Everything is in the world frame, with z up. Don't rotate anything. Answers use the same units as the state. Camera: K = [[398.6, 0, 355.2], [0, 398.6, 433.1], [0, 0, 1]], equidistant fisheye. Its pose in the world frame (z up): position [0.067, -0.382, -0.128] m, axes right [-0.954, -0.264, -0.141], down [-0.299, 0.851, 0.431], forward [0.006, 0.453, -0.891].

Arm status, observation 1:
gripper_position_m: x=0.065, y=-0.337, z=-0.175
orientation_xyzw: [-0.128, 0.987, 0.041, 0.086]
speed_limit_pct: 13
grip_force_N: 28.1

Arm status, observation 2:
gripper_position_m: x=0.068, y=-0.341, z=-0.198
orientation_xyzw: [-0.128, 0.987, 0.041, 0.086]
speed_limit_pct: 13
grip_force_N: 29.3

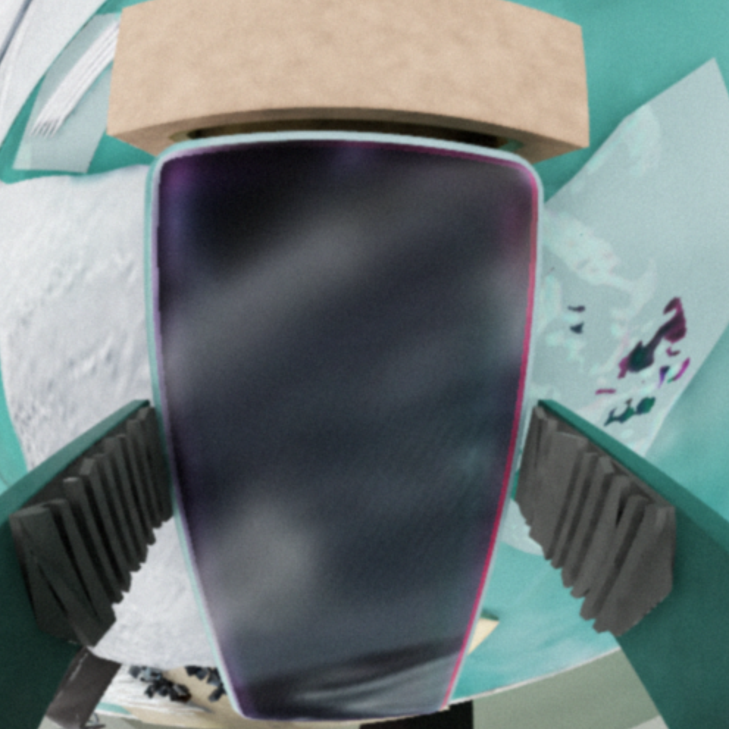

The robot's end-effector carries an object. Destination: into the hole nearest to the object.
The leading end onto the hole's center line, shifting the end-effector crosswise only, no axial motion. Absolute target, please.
x=0.071, y=-0.340, z=-0.219
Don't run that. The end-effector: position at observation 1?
x=0.065, y=-0.337, z=-0.175
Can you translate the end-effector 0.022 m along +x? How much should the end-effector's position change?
x=0.022, y=0.000, z=0.000
